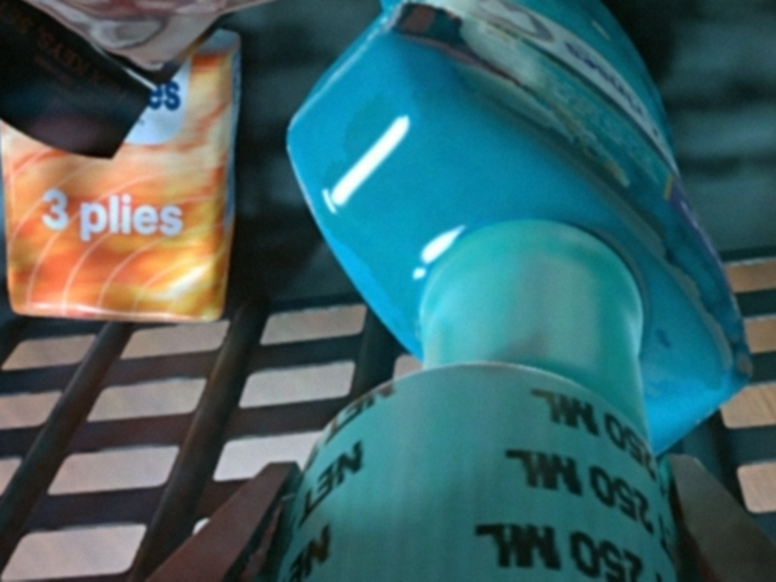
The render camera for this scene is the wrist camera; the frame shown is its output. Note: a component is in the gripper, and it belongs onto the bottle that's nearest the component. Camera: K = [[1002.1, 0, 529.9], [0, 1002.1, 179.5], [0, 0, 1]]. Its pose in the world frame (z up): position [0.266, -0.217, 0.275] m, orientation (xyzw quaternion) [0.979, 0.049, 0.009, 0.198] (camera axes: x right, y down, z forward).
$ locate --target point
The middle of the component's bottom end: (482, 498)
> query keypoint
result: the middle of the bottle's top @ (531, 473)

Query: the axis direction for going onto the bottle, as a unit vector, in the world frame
[0.00, 0.00, -1.00]

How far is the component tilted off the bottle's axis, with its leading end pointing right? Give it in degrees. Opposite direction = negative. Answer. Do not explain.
-1

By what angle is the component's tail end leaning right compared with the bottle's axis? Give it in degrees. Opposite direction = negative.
1

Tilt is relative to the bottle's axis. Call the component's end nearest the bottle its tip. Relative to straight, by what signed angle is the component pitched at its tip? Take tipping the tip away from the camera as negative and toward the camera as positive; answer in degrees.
+4°

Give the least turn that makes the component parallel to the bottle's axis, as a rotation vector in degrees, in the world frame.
[-4, -1, 0]

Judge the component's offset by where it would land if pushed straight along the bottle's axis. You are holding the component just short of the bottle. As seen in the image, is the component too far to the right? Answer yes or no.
No

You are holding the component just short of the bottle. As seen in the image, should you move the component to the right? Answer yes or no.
Yes

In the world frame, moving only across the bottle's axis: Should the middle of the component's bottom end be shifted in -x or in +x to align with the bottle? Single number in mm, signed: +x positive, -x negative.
4.7

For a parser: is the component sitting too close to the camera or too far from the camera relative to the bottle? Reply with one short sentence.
It is too close to the camera.
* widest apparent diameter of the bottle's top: 243 px
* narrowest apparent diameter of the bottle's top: 196 px
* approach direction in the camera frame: [0.00, -0.39, 0.92]
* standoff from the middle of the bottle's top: 5.6 mm
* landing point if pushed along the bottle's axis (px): (485, 459)
